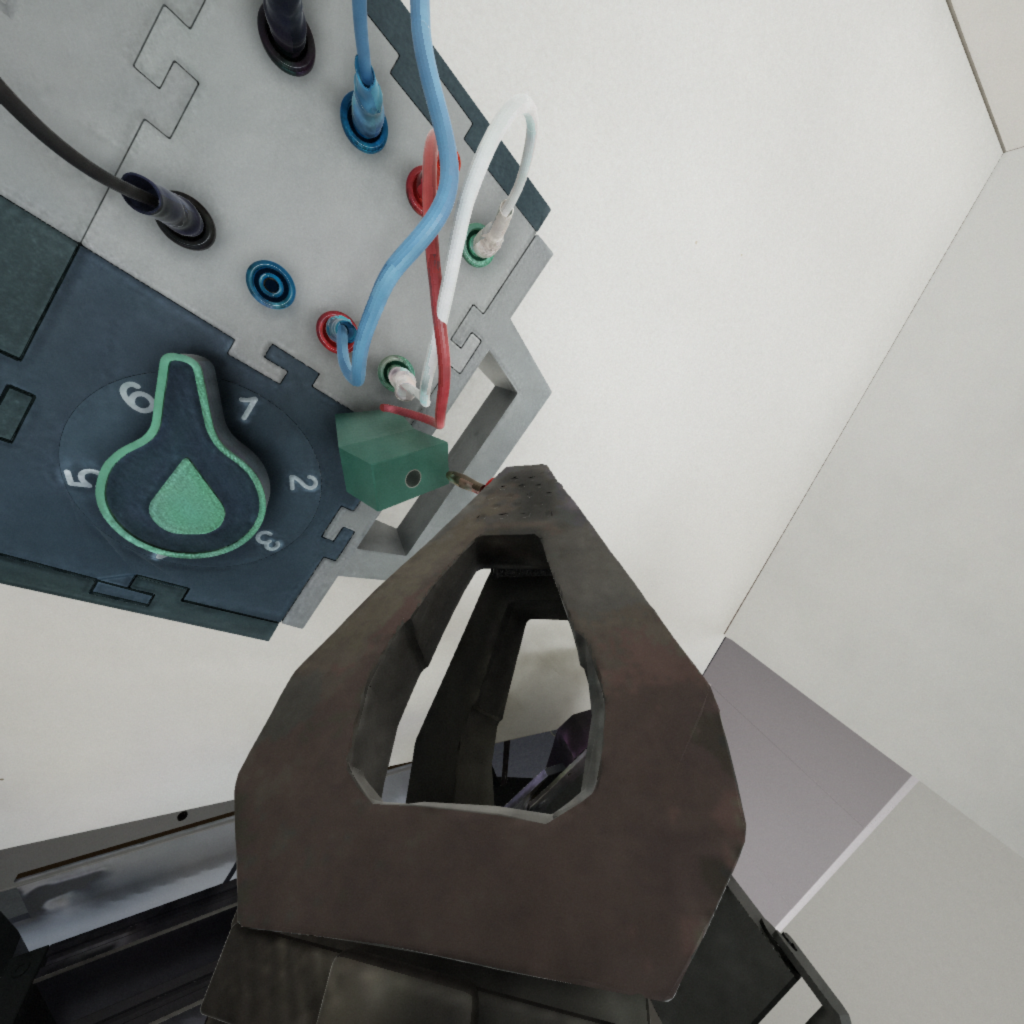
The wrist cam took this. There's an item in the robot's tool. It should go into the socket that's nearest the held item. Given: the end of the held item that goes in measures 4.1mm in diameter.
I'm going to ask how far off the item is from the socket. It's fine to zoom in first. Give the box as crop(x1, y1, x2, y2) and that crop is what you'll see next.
crop(370, 390, 500, 520)
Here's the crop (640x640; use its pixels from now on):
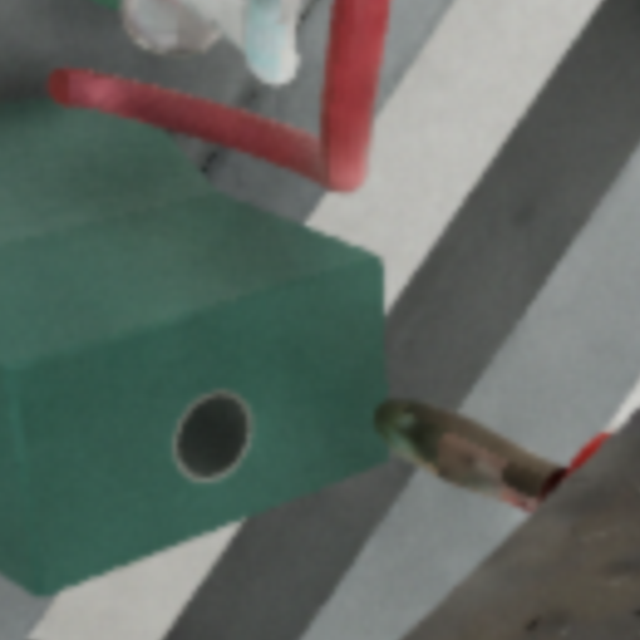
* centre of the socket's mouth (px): [213, 436]
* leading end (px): [387, 417]
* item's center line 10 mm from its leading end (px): [499, 469]
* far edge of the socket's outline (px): [243, 450]
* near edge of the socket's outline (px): [182, 422]
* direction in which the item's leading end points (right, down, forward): [-0.76, -0.37, 0.54]
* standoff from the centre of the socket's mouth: 2.4 mm
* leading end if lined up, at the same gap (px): [239, 449]
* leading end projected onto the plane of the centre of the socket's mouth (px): [362, 405]

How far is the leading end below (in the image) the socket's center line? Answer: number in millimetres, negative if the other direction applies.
-5.6

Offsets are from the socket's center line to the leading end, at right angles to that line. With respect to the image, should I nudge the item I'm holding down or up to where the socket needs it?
down

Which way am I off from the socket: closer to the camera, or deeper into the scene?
Deeper into the scene.

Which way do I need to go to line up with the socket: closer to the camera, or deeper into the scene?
Closer to the camera.
